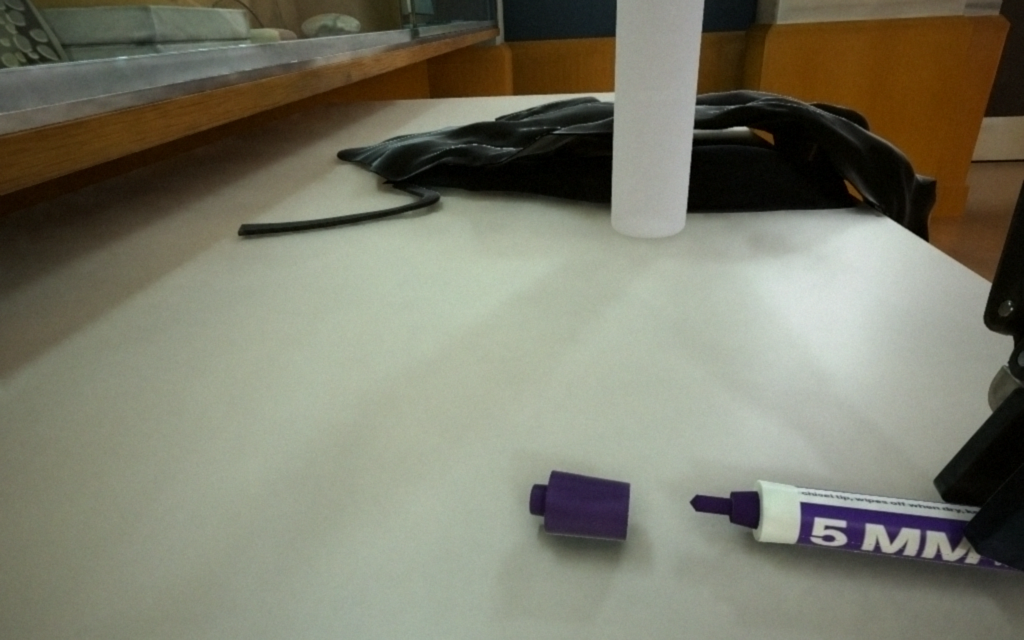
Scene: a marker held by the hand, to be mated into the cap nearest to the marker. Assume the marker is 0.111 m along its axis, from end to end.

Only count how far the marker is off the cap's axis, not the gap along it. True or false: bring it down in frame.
True
